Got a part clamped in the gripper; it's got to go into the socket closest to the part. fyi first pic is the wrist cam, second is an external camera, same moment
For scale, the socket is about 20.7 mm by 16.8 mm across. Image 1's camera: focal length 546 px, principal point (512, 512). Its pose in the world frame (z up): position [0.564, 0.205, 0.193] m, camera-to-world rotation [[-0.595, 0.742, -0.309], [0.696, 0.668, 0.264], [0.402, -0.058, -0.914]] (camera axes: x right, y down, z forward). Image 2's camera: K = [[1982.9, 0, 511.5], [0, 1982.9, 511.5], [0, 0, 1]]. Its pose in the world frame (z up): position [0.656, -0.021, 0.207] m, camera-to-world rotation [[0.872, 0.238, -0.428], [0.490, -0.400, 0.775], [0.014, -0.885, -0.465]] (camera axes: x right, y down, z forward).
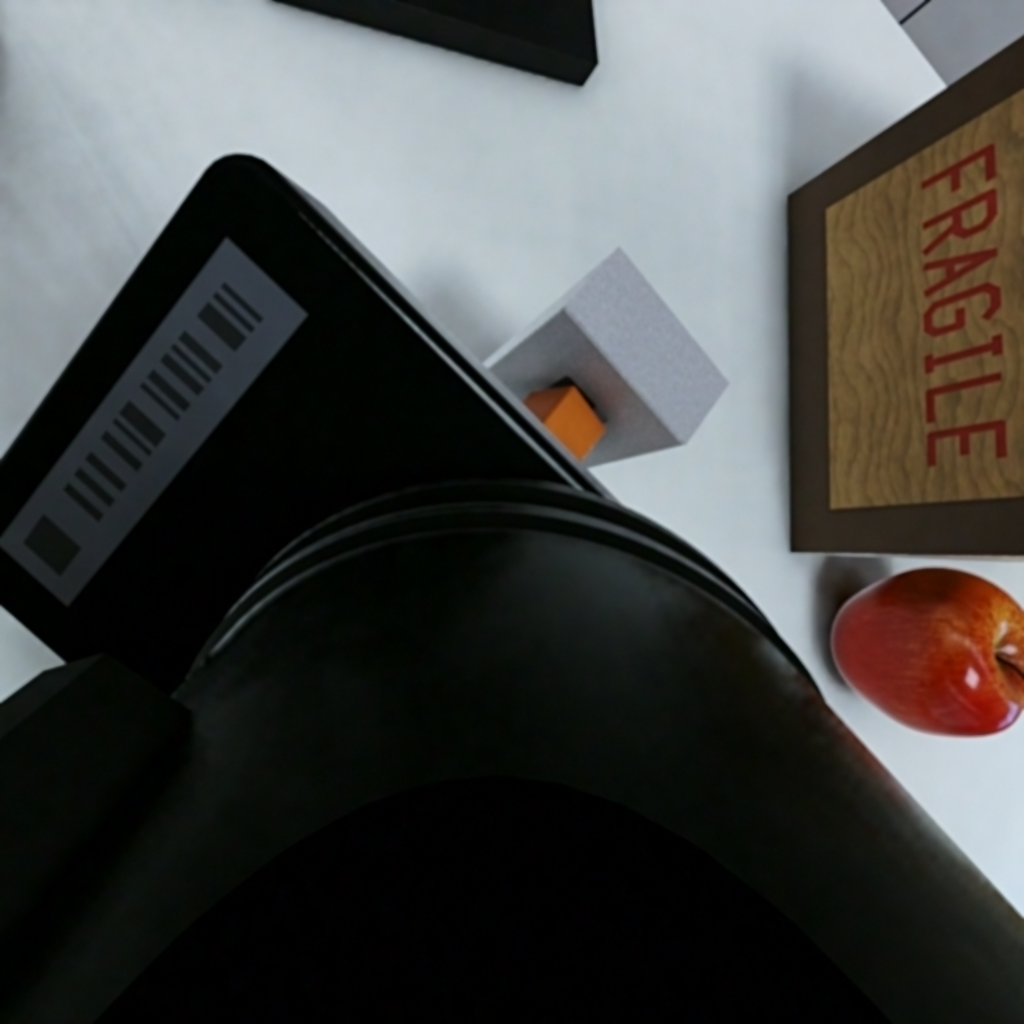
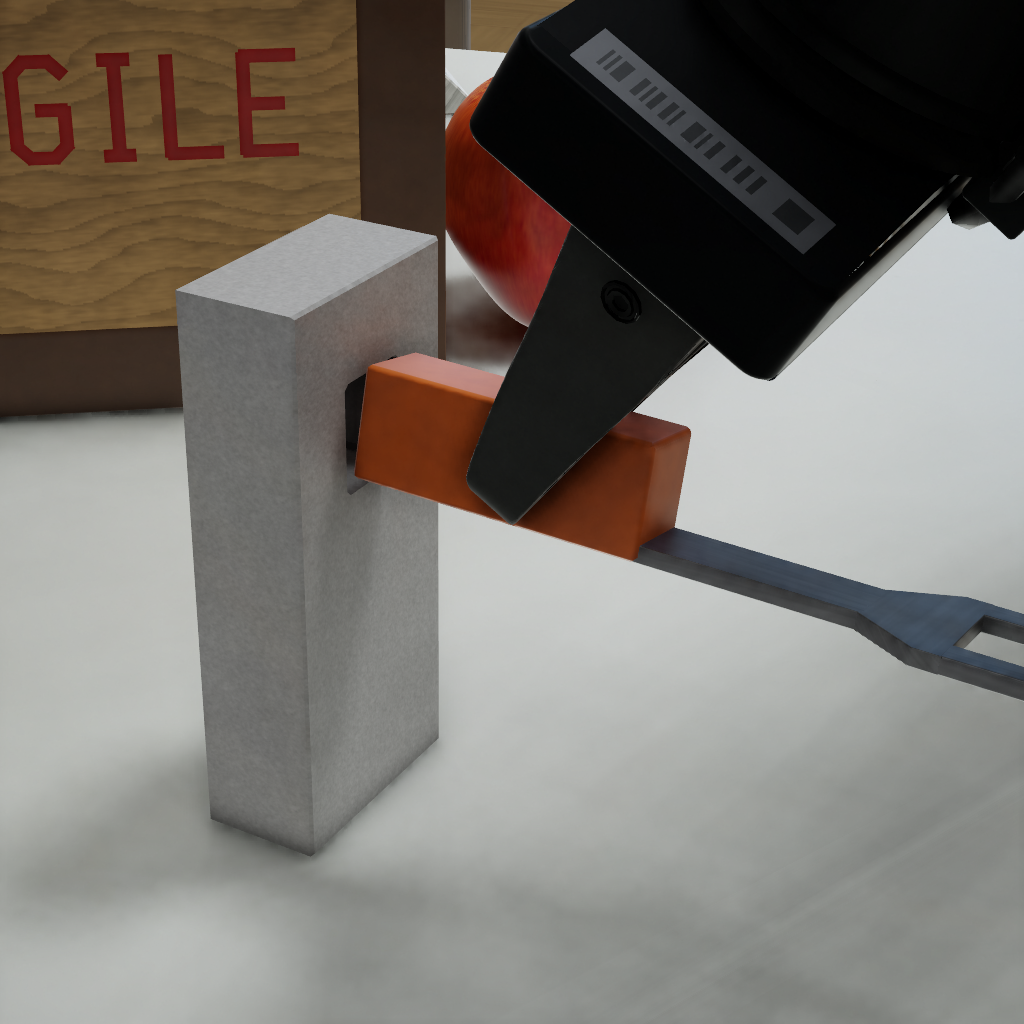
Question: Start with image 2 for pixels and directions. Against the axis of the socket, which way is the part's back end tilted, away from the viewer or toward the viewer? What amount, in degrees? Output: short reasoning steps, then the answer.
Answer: If it were straight, the part would be seen about 60° from end-on
It's seen about 62° from end-on
Its back end leans 62 - 60 = 2° away from the viewer, so its leading end points toward the viewer
So: Away, 2 deg

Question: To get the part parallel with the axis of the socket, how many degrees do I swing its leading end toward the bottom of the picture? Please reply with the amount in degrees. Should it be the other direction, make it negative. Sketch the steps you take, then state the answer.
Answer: Leading end at (382, 413)
50 mm back along its center line: (647, 490)
If it were straight, that would be at (647, 481)
The difference has a component of 8.2 px toward the bottom of the picture
At about 6.28 px/mm, that's 8.2 / 6.28 = 1.3 mm
Its back end leans asin(1.3 / 50) = 1° that way, so its leading end points toward the top of the picture
So: +1

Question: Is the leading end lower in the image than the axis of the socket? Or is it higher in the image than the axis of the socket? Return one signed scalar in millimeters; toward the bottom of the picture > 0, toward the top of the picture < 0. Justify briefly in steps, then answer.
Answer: Leading end at (382, 413), socket at (373, 424)
Gap along the axis ≈ 2.3 mm
Pushed straight in, it lands at (371, 410)
Its miss has a component of 13.2 px toward the top of the picture
Scale that way ≈ 5.86 px/mm
Offset = 13.2 / 5.86 = 2.3 mm
So: -2.3

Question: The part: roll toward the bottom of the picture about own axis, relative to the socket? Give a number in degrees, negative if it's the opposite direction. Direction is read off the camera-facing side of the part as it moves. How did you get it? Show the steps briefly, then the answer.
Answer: Across its leading end, its midline runs from (375, 469) to (389, 356)
Matched to the socket, that would run from (381, 465) to (383, 359)
So it's rolled about 12° toward the top of the picture
So: -12

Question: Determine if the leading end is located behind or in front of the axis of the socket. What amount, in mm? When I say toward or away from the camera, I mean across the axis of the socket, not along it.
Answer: In front, 1.9 mm
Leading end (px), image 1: (568, 409)
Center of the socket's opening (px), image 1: (569, 407)
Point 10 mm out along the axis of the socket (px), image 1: (549, 432)
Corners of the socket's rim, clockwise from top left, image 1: (532, 394), (568, 374), (610, 421), (570, 435)
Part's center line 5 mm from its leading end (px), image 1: (558, 422)
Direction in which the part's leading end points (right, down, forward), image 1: [0.60, -0.75, 0.28]
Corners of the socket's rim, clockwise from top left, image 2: (344, 386), (398, 352), (399, 460), (347, 497)
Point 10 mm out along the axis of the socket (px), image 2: (422, 437)
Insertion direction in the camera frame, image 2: [-0.87, -0.24, 0.43]
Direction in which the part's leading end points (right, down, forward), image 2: [-0.87, -0.27, 0.41]
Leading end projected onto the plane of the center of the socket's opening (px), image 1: (573, 403)
